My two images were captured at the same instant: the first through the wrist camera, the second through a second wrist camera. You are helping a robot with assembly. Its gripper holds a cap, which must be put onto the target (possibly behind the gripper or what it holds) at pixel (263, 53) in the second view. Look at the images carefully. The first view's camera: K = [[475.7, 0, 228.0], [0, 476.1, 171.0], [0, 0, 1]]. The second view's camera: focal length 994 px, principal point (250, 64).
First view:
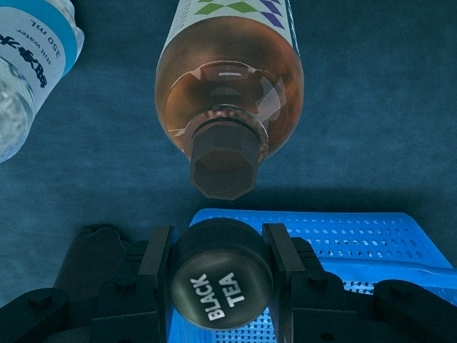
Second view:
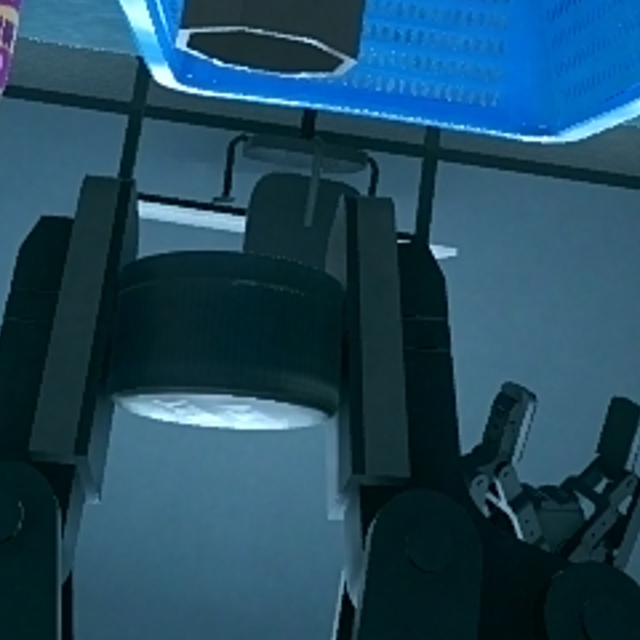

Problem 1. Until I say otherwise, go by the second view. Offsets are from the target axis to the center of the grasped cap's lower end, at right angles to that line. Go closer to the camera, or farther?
Closer.
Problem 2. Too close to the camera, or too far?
Too far.
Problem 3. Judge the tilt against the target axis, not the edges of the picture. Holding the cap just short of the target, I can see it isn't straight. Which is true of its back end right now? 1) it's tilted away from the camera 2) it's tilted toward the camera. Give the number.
2
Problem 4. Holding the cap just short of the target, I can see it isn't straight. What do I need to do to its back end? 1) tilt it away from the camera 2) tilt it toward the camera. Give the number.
1
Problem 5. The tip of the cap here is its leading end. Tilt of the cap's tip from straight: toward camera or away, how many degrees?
Away, 15°
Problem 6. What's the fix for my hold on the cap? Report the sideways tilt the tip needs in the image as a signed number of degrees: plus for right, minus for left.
4°
